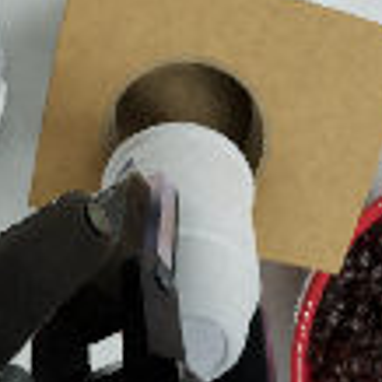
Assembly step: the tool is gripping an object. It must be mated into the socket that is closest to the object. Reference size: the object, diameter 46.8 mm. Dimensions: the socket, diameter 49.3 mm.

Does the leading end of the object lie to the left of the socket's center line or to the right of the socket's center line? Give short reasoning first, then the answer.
Leading end at [177, 191], socket at [186, 139]
Gap along the axis ≈ 8.1 mm
Pushed straight in, it lands at [177, 182]
Its miss has a component of 11.2 px to the left
Scale that way ≈ 3.15 px/mm
Offset = 11.2 / 3.15 = 3.6 mm
So: Left
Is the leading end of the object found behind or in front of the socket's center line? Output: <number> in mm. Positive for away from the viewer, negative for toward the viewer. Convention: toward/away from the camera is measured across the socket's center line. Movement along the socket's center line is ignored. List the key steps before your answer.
Leading end at [177, 191], socket at [186, 139]
Gap along the axis ≈ 8.1 mm
Pushed straight in, it lands at [177, 182]
Its miss has a component of 42.6 px away from the viewer
Scale that way ≈ 3.01 px/mm
Offset = 42.6 / 3.01 = 14.2 mm
So: +14.2
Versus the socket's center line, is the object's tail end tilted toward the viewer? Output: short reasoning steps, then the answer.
If it were straight, the object would be seen about 20° from end-on
It's seen about 28° from end-on
Its tail end leans 28 - 20 = 8° away from the viewer, so its leading end points toward the viewer
So: No
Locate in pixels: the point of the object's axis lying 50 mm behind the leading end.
[182, 289]
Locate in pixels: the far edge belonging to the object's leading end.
[181, 254]
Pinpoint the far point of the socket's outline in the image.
[190, 212]
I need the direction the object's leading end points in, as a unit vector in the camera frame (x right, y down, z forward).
[0.01, -0.51, 0.86]
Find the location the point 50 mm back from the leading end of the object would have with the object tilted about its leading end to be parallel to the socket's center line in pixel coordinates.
[179, 263]
